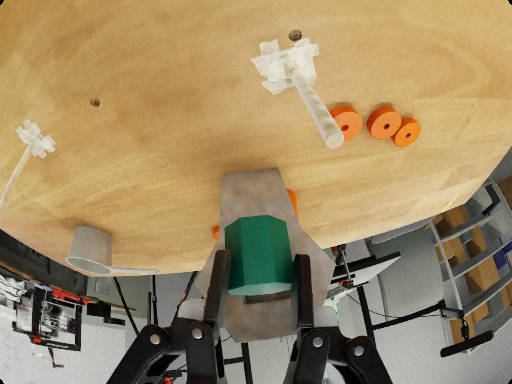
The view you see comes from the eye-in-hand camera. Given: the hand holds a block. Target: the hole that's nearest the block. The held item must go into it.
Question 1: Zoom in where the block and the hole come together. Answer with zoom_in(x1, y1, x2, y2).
zoom_in(210, 200, 330, 320)
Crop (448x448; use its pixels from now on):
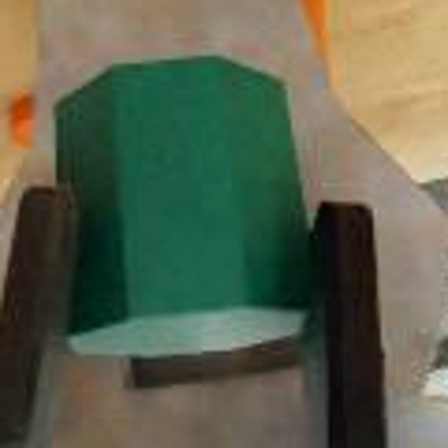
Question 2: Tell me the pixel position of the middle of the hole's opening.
[209, 285]
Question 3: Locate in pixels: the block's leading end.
[185, 249]
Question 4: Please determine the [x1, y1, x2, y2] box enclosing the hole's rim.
[105, 182, 320, 391]
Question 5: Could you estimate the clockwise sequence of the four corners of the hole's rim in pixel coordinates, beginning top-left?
[105, 207], [286, 182], [320, 363], [124, 391]
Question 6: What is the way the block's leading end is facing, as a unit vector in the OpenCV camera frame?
[0.06, 0.57, 0.82]
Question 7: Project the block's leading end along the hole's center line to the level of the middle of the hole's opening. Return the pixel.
[190, 285]
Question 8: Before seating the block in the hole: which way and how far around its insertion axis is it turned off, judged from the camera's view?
clockwise 2°
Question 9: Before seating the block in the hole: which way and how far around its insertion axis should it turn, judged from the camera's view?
counterclockwise 2°
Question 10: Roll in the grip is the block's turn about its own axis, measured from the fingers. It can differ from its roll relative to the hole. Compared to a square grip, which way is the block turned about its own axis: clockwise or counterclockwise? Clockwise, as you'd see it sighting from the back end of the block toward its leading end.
Counterclockwise
